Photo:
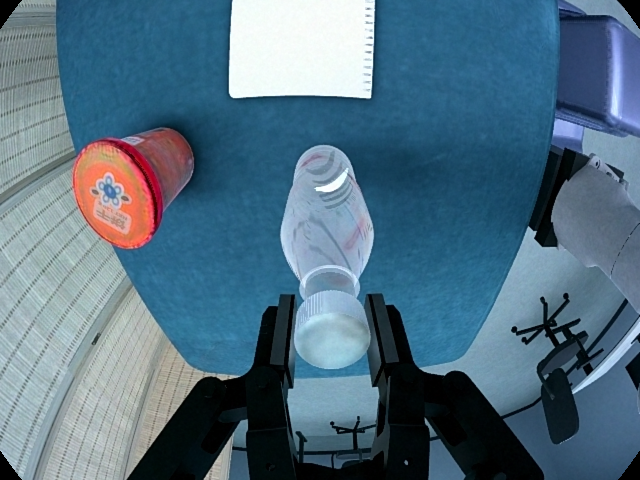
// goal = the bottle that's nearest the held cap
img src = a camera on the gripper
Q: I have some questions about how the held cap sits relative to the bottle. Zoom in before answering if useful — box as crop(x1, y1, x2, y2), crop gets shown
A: crop(230, 220, 390, 380)
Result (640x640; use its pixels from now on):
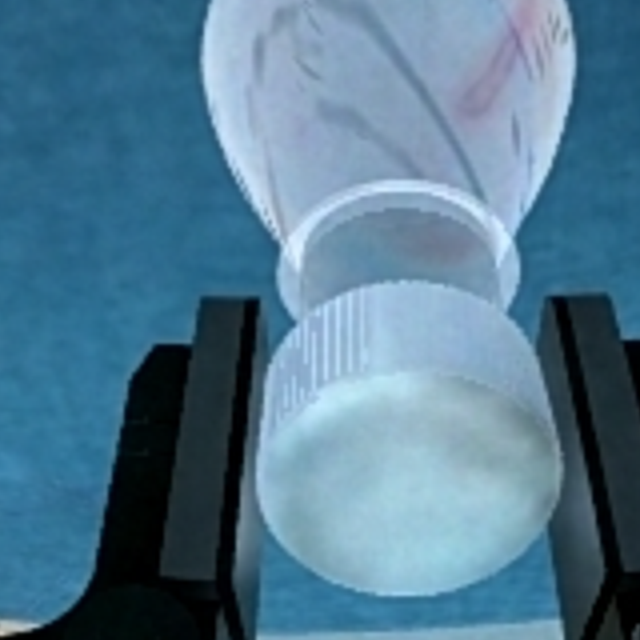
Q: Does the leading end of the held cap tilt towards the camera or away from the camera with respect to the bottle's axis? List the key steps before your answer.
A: If it were straight, the held cap would be seen about 51° from end-on
It's seen about 35° from end-on
Its rear end leans 51 - 35 = 16° towards the camera, so its leading end points away from the camera
Final answer: away
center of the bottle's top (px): [398, 283]
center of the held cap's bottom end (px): [403, 399]
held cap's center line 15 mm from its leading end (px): [409, 479]
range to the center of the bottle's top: 14.0 cm
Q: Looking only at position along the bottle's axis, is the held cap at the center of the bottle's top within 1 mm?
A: no
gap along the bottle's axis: 20.0 mm
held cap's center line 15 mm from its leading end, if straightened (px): [408, 505]
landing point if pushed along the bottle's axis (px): [398, 282]
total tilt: 16 deg
